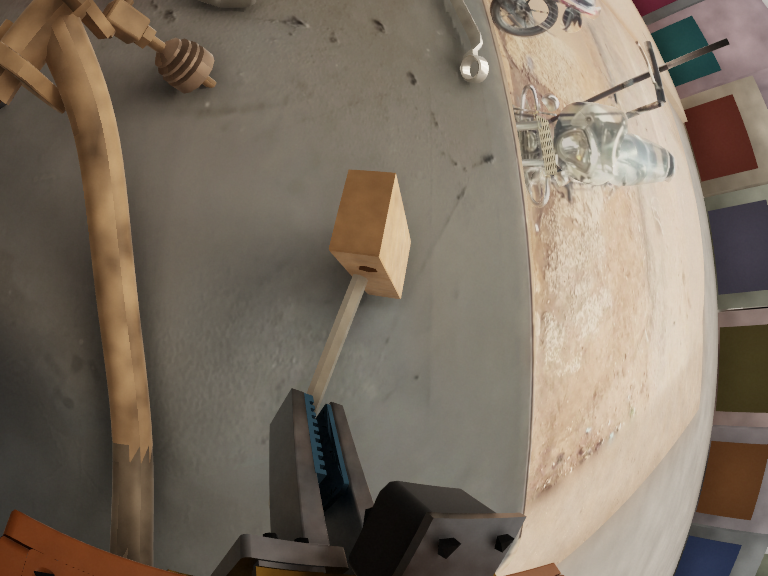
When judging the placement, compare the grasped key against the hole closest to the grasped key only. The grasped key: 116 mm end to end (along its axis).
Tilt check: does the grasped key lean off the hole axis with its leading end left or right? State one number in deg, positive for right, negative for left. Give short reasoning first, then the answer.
Leading end at x=360, y=277
50 mm back along its center line: x=318, y=386
If it were straight, that would be at x=338, y=391
The difference has a component of 19.9 px left
At about 2.39 px/mm, that's 19.9 / 2.39 = 8.3 mm
Its back end leans asin(8.3 / 50) = 10° that way, so its leading end points right
So: 10
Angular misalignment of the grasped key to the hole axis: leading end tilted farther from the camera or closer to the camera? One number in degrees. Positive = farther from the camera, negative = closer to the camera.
1
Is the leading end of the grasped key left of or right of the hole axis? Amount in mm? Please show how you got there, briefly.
Leading end at x=360, y=277, hole at x=367, y=269
Gap along the axis ≈ 1.9 mm
Pushed straight in, it lands at x=361, y=273
Its miss has a component of 4.5 px left
Scale that way ≈ 2.36 px/mm
Offset = 4.5 / 2.36 = 1.9 mm
So: 1.9 mm left
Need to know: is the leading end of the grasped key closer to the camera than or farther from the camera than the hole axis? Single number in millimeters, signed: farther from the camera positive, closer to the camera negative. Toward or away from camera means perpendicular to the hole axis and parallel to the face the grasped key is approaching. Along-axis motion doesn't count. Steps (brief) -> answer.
Leading end at x=360, y=277, hole at x=367, y=269
Gap along the axis ≈ 1.9 mm
Pushed straight in, it lands at x=361, y=273
Its miss has a component of 5.0 px farther from the camera
Scale that way ≈ 0.56 px/mm
Offset = 5.0 / 0.56 = 8.9 mm
So: 8.9
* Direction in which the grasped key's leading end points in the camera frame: [0.34, -0.91, 0.23]
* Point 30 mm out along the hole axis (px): x=352, y=341
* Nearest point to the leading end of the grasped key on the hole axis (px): x=366, y=273
